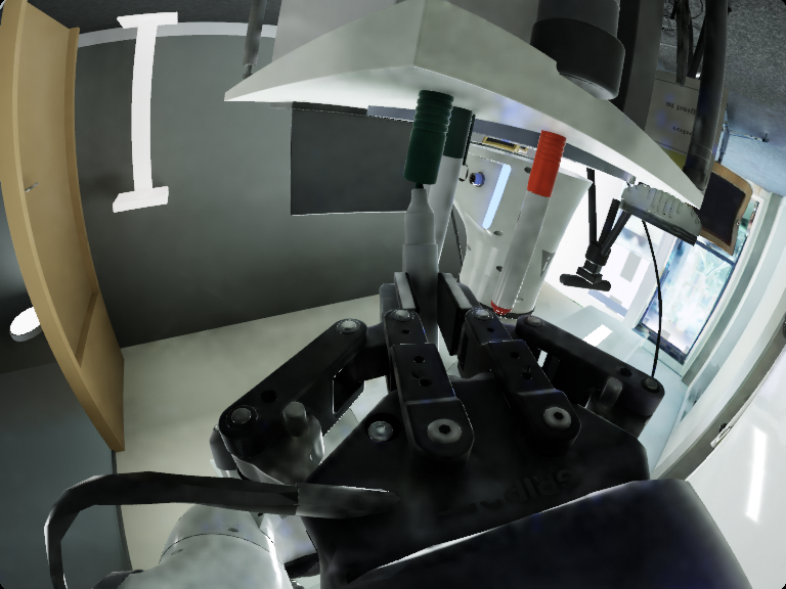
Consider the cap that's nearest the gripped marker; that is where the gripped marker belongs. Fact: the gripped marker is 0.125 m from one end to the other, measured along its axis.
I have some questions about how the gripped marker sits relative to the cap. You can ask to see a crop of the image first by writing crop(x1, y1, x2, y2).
crop(360, 150, 470, 260)
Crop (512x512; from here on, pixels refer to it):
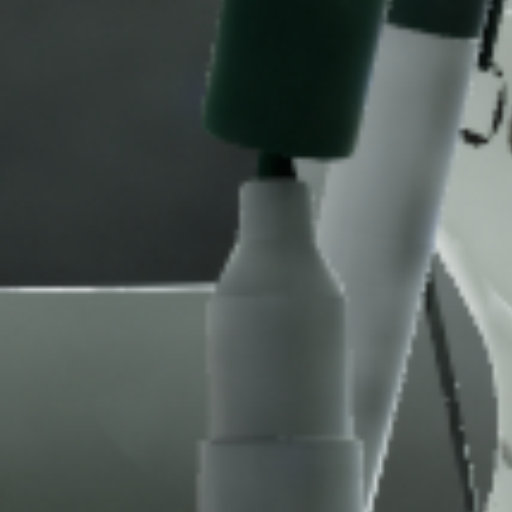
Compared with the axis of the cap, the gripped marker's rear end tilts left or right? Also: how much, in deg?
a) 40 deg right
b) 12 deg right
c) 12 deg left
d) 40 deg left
b
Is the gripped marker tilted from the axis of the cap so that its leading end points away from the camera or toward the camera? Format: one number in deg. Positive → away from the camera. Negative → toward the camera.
22
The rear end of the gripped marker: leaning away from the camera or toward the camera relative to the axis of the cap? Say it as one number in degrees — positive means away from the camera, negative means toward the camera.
-22
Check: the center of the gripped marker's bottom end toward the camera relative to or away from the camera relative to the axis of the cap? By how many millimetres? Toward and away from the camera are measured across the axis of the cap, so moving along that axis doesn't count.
Hard to tell from this view: probably between 8.0 mm toward and 5.0 mm away. I'd look again from closer, or from another side.
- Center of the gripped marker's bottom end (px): (275, 145)
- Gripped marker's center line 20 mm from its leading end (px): (280, 340)
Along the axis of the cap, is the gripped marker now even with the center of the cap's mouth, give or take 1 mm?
Yes
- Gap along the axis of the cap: 0.6 mm
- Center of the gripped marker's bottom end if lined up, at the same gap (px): (276, 145)
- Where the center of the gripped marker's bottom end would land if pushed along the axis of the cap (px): (276, 139)
